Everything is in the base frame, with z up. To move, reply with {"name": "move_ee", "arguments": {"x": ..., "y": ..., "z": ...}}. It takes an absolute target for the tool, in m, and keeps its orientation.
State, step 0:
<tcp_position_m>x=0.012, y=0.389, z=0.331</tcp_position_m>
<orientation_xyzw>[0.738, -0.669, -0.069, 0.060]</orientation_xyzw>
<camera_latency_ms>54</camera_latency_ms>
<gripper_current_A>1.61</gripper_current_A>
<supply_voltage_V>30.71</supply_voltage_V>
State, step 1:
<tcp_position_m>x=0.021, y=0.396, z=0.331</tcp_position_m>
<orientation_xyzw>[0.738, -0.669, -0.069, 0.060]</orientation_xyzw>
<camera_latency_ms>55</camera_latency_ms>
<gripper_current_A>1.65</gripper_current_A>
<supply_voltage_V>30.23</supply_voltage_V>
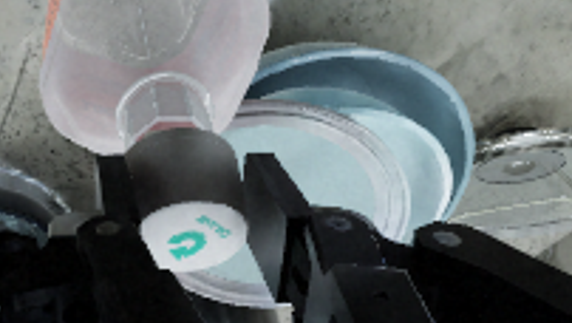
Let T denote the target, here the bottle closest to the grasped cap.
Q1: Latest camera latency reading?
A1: 55 ms

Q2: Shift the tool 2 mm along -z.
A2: {"name": "move_ee", "arguments": {"x": 0.021, "y": 0.396, "z": 0.329}}
